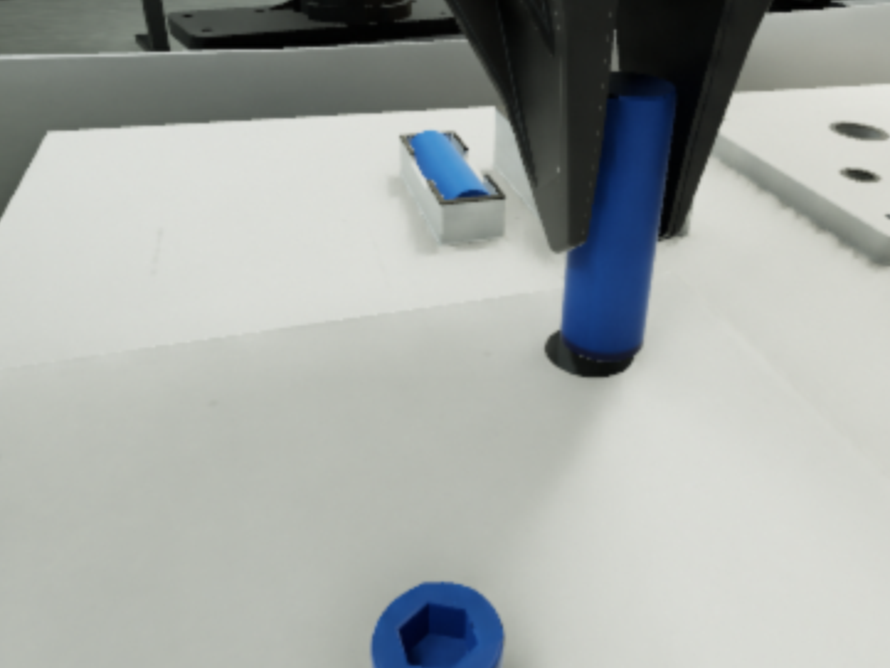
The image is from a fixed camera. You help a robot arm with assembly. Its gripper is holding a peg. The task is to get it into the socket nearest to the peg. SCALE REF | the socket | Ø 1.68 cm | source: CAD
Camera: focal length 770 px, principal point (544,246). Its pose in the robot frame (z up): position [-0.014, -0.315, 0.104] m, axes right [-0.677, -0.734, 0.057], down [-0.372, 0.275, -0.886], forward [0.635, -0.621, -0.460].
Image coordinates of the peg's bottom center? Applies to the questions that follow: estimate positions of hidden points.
(601,338)
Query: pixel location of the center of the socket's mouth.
(589,349)
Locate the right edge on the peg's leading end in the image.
(643,343)
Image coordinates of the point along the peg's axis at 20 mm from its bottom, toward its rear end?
(611,246)
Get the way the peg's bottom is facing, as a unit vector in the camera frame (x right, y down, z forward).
[-0.06, 0.89, 0.46]
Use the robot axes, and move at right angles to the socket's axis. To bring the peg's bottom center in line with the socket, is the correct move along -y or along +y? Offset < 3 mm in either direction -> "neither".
+y
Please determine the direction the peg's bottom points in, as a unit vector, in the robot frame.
[0.00, 0.00, -1.00]
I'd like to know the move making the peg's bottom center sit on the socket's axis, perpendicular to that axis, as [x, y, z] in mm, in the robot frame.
[-0.9, 4.2, 0.0]
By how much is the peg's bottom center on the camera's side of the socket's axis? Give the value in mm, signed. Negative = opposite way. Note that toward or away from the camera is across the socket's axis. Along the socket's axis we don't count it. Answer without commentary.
-3.7
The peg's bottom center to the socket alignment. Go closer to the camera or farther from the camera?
Closer
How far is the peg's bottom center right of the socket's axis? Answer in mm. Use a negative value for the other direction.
+2.0
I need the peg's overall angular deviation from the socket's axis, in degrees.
0
